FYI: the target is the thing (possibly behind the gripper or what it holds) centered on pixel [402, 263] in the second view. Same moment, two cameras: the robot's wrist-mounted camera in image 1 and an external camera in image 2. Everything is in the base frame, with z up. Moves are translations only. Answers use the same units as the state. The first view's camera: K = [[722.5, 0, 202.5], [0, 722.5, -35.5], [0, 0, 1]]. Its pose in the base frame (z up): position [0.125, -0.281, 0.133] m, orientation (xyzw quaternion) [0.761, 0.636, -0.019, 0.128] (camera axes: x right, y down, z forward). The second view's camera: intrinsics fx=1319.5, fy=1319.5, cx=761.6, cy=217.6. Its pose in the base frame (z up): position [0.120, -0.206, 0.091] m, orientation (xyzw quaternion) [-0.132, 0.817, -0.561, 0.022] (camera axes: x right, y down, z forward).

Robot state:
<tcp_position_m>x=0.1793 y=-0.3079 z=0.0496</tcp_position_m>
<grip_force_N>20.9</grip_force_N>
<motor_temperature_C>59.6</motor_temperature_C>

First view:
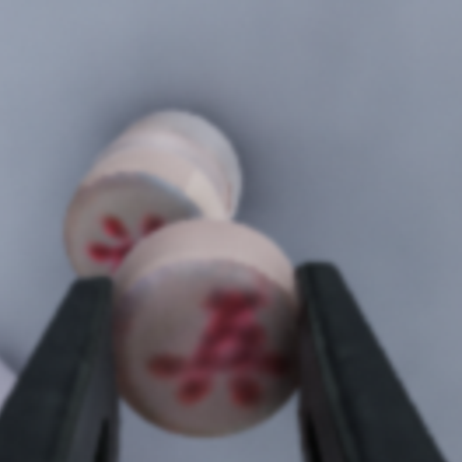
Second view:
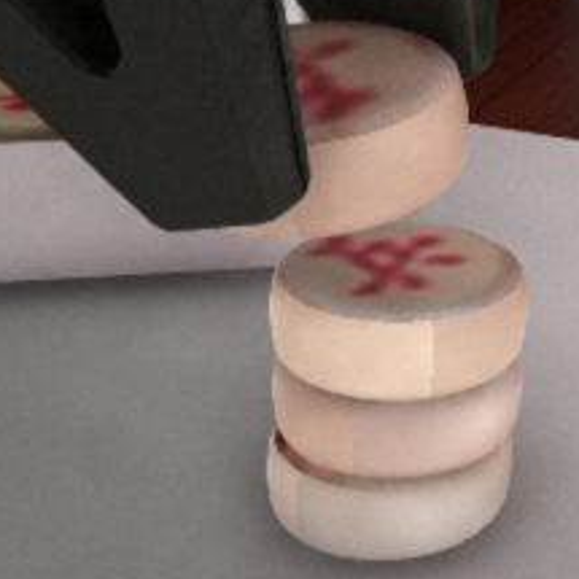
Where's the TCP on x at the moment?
0.1793
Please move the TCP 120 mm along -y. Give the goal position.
x=0.1793 y=-0.4279 z=0.0496
